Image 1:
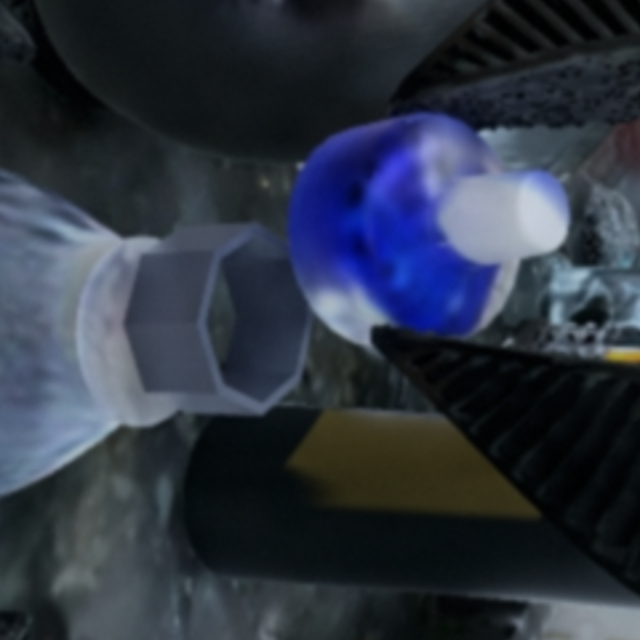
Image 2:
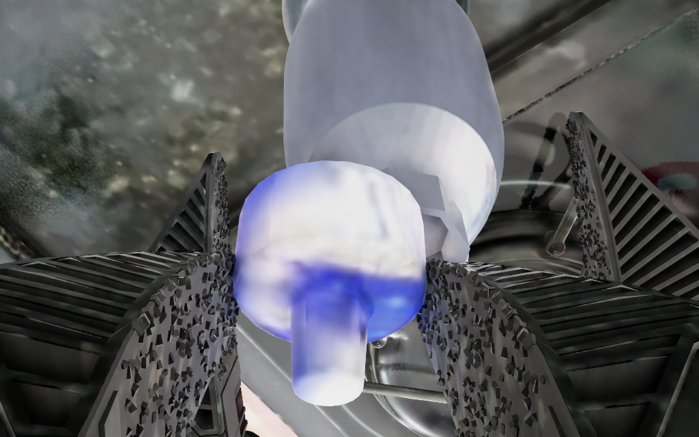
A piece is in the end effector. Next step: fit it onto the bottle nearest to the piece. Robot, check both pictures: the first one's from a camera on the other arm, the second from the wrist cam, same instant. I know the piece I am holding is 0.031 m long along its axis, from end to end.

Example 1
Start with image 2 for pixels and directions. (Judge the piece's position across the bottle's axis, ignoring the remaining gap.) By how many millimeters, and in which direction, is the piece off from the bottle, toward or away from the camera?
14 mm toward the camera
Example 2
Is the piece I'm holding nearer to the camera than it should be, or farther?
It's nearer than it should be.
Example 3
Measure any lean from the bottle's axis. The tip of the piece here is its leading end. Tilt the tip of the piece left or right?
Left
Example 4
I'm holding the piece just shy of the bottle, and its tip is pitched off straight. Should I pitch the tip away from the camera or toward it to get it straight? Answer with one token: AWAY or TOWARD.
AWAY
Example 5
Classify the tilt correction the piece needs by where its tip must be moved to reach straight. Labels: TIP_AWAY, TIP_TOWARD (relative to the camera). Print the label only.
TIP_AWAY
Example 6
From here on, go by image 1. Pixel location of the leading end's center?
(370, 237)
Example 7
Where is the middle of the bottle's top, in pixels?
(259, 318)
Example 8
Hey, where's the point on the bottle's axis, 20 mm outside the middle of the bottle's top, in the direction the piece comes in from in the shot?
(393, 316)
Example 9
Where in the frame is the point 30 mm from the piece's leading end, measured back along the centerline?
(540, 211)
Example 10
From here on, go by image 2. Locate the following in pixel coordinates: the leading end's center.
(331, 223)
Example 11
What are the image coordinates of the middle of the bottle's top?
(401, 258)
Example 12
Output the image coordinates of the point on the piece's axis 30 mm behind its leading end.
(327, 384)
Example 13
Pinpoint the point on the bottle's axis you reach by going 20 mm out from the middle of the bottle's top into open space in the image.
(410, 331)
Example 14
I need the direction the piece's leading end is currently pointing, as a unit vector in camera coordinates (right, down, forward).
[0.00, -0.75, 0.66]
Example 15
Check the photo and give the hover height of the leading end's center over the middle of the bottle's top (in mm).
8 mm
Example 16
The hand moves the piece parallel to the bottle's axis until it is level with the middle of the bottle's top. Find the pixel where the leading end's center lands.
(331, 198)
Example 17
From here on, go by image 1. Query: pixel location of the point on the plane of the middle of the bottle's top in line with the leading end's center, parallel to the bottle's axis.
(321, 239)
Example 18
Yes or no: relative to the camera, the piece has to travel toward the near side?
Yes
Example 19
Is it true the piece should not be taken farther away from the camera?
Yes
